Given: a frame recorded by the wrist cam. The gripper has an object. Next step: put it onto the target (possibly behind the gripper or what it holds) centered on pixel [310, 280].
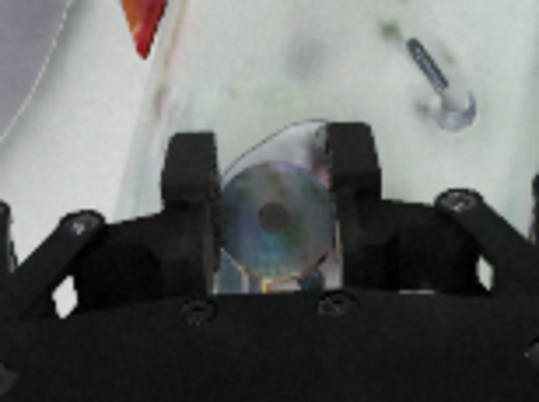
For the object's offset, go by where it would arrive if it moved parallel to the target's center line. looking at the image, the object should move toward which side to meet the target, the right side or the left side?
the right side

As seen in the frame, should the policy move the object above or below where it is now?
Below

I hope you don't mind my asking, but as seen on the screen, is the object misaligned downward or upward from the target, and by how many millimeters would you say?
Upward, 7.9 mm

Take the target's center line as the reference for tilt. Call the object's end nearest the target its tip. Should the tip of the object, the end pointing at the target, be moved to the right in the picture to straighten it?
Yes
